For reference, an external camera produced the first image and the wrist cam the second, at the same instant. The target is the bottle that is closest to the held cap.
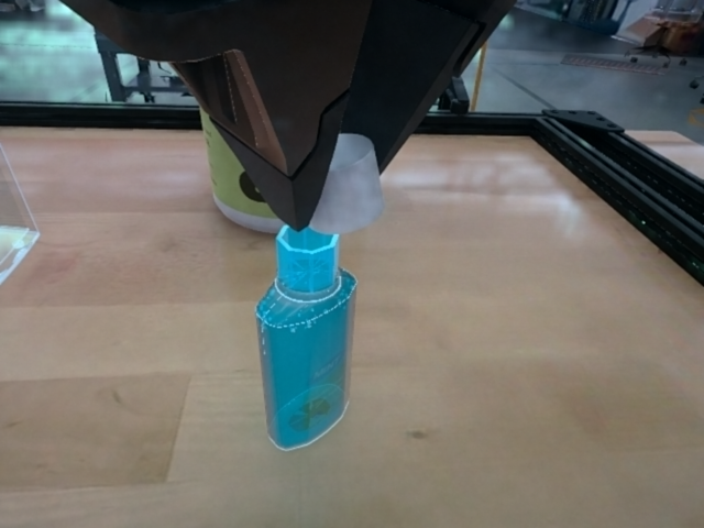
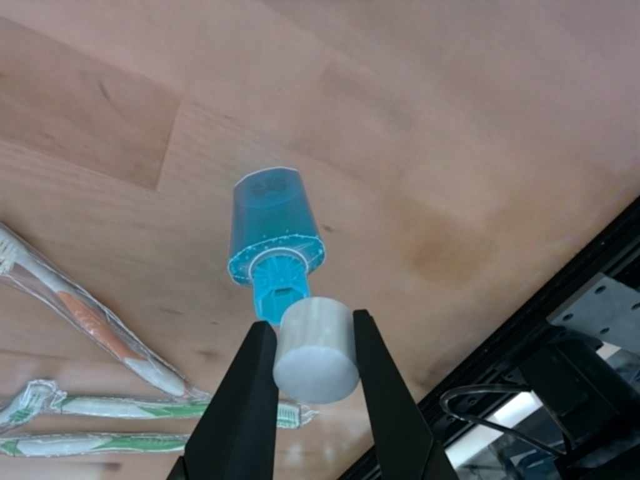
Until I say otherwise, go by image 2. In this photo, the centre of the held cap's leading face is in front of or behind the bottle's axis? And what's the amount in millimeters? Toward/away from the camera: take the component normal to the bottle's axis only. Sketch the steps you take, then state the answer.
Image 2: leading end at (319, 326), bottle at (283, 305)
Image 1: leading end at (344, 210), bottle at (307, 235)
Let g be the gap along the axis, d the offset away from image 2's camera, and s the offset to the right in image 2
s ≈ 9.6 mm
In image 2 it looks 7.8 mm out along the axis: 0.71 g + 0.7 d - 0.05 s = 7.8
In image 1 it looks 7.0 mm out along the axis: 0.84 g - 0.45 d + 0.3 s = 7.0
Solving: g = 7.3 mm, d = 4.4 mm
Answer: Behind, 4.4 mm

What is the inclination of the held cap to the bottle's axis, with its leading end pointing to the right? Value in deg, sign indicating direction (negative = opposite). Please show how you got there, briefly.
Leading end at (319, 326)
10 mm back along its center line: (317, 352)
If it were straight, that would be at (325, 354)
The difference has a component of 7.7 px to the left
At about 3.65 px/mm, that's 7.7 / 3.65 = 2.1 mm
Its tail end leans asin(2.1 / 10) = 12° that way, so its leading end points to the right
Answer: 12

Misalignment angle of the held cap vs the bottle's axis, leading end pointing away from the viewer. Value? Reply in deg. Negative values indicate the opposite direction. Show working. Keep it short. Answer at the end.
Leading end at (319, 326)
10 mm back along its center line: (317, 352)
If it were straight, that would be at (325, 354)
The difference has a component of 2.5 px toward the viewer
At about 2.24 px/mm, that's 2.5 / 2.24 = 1.1 mm
Its tail end leans asin(1.1 / 10) = 6° that way, so its leading end points away from the viewer
Answer: 6
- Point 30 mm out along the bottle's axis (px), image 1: (306, 133)
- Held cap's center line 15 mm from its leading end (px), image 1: (333, 162)
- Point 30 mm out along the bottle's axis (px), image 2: (294, 398)
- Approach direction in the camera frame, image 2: [-0.18, -0.56, 0.81]
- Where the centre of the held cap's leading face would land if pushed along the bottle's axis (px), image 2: (315, 308)
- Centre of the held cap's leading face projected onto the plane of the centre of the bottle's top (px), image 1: (343, 232)

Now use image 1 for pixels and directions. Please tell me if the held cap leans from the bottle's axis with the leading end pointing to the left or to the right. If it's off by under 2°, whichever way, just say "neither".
Right

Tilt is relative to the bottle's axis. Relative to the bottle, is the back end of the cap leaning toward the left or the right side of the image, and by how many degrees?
Toward the left side, 14 degrees
